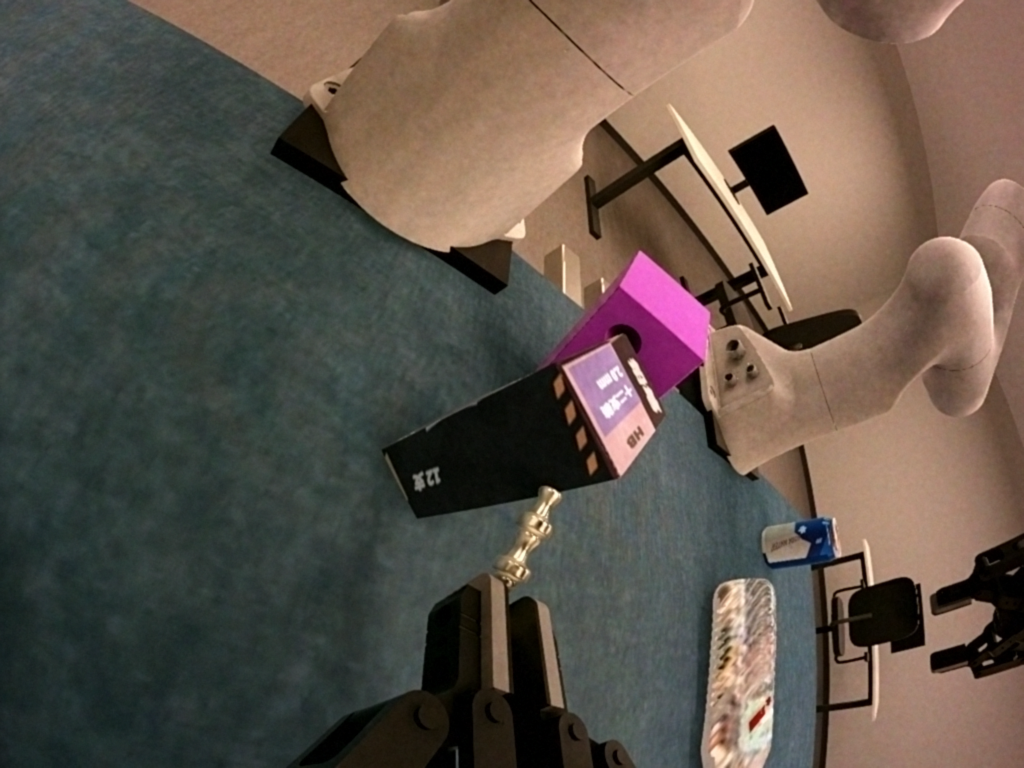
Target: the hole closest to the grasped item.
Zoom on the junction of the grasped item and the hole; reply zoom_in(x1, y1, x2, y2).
zoom_in(350, 190, 760, 600)
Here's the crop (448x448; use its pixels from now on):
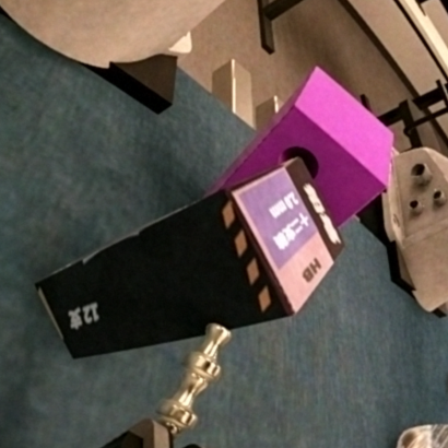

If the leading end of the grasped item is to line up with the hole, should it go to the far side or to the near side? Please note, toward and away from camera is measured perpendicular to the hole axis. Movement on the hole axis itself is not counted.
near side

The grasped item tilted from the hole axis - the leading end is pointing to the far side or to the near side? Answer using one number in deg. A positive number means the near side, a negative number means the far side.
22

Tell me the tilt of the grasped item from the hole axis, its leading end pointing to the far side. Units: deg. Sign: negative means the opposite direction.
-22

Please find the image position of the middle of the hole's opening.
(298, 165)

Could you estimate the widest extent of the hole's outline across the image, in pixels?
42

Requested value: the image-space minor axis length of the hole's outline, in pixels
35

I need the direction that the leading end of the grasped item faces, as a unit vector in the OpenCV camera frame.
[0.46, -0.78, 0.43]

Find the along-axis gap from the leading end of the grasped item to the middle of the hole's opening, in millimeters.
91

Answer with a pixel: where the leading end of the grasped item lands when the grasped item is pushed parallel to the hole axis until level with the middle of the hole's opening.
(292, 177)

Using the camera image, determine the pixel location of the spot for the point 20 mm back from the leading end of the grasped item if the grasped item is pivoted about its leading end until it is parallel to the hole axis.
(195, 378)
